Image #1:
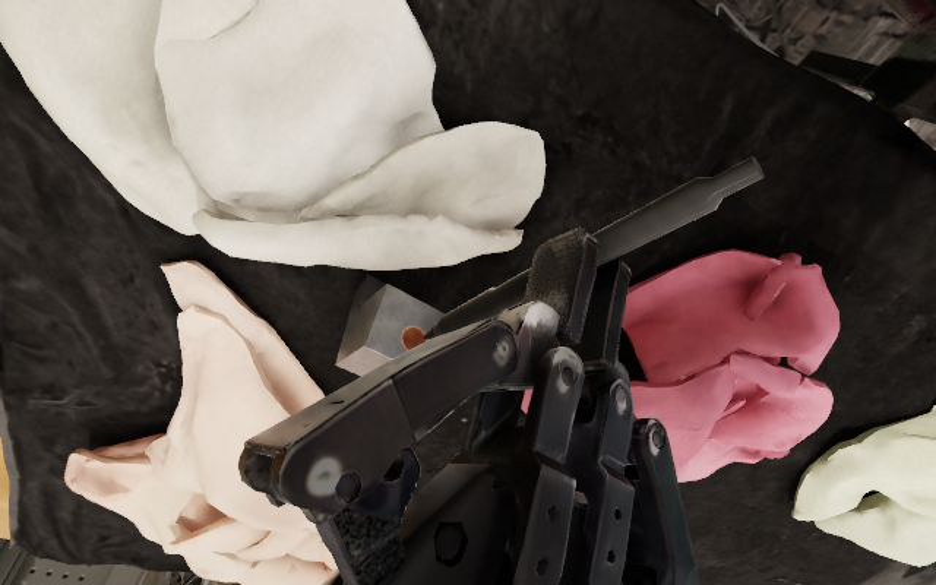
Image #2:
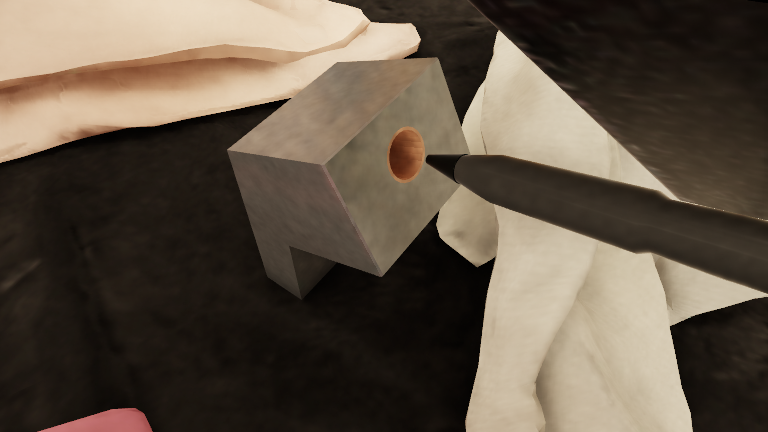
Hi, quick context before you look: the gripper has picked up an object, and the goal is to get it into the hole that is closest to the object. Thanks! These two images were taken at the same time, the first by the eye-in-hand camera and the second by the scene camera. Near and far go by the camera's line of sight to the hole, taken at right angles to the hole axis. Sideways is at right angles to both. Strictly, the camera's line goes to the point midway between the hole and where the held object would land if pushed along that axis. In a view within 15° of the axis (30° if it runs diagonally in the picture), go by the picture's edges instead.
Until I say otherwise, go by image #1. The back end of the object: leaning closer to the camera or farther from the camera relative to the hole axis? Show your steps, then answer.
If it were straight, the object would be seen about 33° from end-on
It's seen about 40° from end-on
Its back end leans 40 - 33 = 7° farther from the camera, so its leading end points closer to the camera
=> Farther
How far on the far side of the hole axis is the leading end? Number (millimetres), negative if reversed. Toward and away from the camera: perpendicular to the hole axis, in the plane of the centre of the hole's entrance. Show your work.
Image #1: leading end at x=424, y=338, hole at x=414, y=339
Image #2: leading end at x=428, y=159, hole at x=406, y=155
Let g be the gap along the axis, d the offset away from image #1's camera, and s the offset downward in image #1
s ≈ 1.8 mm
In image #1 it looks 4.6 mm out along the axis: 0.52 g + 0.85 d - 0.01 s = 4.6
In image #2 it looks 5.1 mm out along the axis: 0.75 g + 0.02 d - 0.66 s = 5.1
Solving: g = 8.4 mm, d = 0.3 mm
=> +0.3
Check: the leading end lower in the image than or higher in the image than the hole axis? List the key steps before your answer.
Leading end at x=424, y=338, hole at x=414, y=339
Gap along the axis ≈ 8.4 mm
Pushed straight in, it lands at x=416, y=342
Its miss has a component of 3.9 px down in the image
Scale that way ≈ 2.12 px/mm
Offset = 3.9 / 2.12 = 1.8 mm
=> Lower
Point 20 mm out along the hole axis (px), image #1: x=435, y=327
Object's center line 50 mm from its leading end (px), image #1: x=499, y=299
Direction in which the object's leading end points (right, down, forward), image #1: [-0.63, 0.36, 0.68]
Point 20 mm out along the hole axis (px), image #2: x=476, y=163
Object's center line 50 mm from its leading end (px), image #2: x=654, y=224
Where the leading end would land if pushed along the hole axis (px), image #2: x=401, y=155
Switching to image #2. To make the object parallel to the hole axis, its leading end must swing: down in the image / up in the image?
Down
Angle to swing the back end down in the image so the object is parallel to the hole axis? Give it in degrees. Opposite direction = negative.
-7
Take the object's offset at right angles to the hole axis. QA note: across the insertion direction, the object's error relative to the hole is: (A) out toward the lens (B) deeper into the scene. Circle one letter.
A
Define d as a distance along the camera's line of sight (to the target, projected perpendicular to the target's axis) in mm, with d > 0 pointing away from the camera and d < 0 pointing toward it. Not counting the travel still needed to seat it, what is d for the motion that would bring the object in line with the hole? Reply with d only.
1.8
